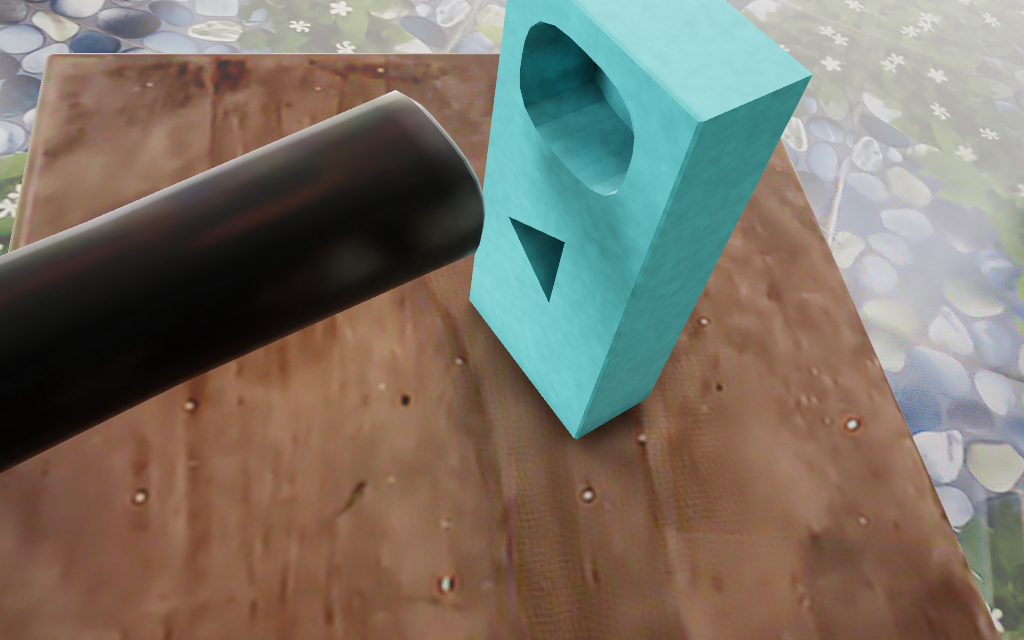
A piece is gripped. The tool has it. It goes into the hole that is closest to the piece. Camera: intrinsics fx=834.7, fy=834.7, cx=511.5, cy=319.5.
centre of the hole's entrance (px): (572, 110)
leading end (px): (442, 168)
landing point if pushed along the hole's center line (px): (558, 123)
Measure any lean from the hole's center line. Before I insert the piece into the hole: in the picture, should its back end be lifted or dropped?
Lifted
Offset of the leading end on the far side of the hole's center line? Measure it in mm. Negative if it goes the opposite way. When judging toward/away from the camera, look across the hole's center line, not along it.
5.8
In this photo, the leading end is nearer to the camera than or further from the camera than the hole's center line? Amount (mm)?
further, 5.8 mm
